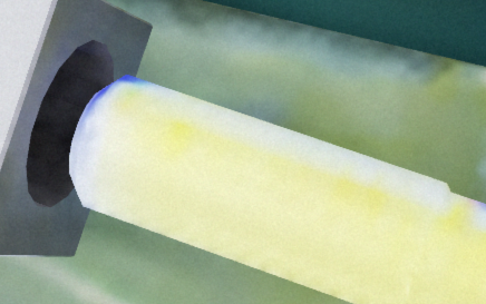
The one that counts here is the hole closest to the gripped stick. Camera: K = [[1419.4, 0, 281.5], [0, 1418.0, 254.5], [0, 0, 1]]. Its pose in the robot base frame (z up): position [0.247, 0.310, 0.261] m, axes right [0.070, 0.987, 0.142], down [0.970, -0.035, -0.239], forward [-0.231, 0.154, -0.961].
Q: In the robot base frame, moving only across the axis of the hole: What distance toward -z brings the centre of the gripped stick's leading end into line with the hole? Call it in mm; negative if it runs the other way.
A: -0.3

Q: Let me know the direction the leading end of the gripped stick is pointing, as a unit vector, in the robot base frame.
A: [-0.43, -0.88, -0.22]
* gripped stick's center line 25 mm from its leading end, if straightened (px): (240, 189)

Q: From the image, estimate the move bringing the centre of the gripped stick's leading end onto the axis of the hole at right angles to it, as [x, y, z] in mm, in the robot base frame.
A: [-0.4, 0.1, 0.3]

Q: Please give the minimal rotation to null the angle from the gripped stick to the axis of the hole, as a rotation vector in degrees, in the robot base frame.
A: [2, -1, -2]
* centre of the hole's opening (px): (72, 124)
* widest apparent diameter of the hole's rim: 176 px
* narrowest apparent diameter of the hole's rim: 68 px
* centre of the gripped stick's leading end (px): (91, 135)
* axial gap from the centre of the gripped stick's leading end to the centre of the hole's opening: 3.4 mm
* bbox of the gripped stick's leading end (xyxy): [64, 79, 116, 190]

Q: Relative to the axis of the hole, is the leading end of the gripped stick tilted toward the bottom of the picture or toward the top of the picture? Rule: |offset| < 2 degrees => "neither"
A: neither

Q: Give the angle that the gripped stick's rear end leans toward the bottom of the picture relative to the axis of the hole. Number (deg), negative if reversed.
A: -1
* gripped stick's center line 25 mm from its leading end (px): (243, 188)
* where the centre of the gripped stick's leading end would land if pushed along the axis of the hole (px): (71, 128)

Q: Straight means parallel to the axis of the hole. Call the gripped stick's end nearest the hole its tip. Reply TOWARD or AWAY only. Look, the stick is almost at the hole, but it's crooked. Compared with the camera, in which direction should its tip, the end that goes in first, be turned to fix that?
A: AWAY

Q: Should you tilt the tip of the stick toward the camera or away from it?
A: away

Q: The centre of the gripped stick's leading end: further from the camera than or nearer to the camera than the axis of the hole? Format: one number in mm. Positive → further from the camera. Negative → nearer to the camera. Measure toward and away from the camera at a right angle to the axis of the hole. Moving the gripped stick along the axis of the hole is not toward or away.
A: 0.2

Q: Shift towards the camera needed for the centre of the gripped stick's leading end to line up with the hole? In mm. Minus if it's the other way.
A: 0.2
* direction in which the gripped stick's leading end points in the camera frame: [-0.93, -0.33, 0.17]
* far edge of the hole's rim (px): (102, 136)

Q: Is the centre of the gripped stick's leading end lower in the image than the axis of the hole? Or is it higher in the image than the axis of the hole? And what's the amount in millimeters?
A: lower, 0.5 mm
